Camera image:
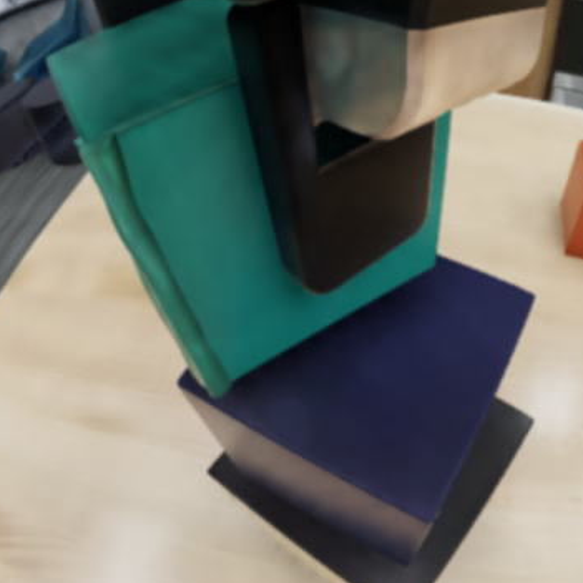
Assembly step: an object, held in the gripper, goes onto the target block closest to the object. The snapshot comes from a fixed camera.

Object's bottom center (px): (266, 252)
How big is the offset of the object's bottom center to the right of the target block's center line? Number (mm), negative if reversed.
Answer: -15.4
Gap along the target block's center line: 5.9 mm
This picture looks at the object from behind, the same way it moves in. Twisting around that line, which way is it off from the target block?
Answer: Clockwise.
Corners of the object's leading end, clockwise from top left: (126, 246), (306, 157), (439, 269), (210, 403)
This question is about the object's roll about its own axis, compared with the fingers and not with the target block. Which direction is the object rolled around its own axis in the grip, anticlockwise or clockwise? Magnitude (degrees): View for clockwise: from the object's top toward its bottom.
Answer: 5° clockwise
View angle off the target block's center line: 36°
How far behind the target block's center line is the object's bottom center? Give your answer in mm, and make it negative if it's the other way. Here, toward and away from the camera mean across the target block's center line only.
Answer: 17.8
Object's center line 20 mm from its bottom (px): (245, 166)
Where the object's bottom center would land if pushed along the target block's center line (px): (272, 273)
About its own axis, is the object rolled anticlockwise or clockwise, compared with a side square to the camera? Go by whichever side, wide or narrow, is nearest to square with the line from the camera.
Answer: Anticlockwise
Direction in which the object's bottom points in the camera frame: [0.08, 0.52, 0.85]
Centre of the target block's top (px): (365, 333)
